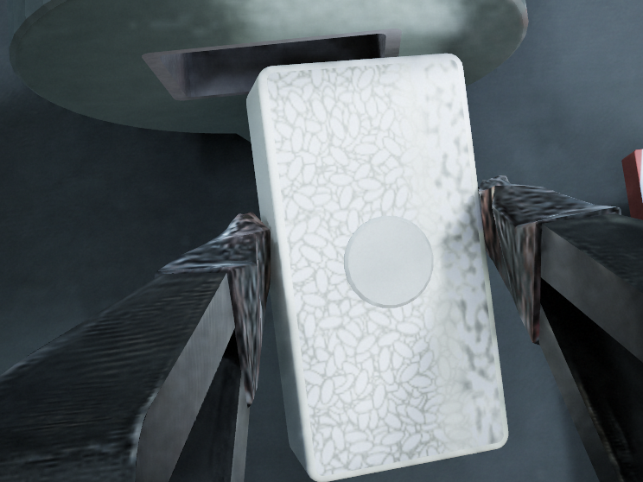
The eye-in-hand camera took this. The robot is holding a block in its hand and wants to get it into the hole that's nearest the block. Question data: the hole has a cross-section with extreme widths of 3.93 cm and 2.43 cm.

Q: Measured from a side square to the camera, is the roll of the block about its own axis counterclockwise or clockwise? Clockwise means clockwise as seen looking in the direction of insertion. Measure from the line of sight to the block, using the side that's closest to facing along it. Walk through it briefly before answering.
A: Across its leading end, its midline runs from [251, 78] to [441, 64]
Square to the camera, that would run from [252, 83] to [446, 59]
So it's rolled about 14° clockwise
So: Clockwise

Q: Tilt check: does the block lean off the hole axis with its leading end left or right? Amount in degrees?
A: Left, 1°

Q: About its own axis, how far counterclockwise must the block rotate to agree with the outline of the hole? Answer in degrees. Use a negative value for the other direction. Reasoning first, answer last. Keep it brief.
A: Across its leading end, its midline runs from [251, 78] to [441, 64]
Matched to the hole, that would run from [251, 83] to [445, 59]
So it's rolled about 13° clockwise
So: 13

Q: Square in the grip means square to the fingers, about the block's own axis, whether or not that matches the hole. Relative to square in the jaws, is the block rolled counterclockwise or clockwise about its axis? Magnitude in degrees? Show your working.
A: Across its leading end, its midline runs from [251, 78] to [441, 64]
Square in the fingers, that would run from [251, 82] to [445, 59]
So it's rolled about 12° clockwise
So: Clockwise, 12°

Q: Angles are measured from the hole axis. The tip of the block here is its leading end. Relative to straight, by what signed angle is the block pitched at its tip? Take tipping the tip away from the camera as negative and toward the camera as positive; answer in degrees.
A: +8°

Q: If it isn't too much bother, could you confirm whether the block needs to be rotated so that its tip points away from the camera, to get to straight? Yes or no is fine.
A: Yes
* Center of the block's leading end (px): [349, 71]
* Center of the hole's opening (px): [279, 67]
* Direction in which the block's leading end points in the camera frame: [-0.13, -0.99, 0.01]
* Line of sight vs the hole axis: 71°
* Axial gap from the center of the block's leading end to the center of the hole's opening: 2.2 mm
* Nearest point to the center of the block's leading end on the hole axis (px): [280, 78]
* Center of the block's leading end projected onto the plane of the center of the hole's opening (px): [347, 60]
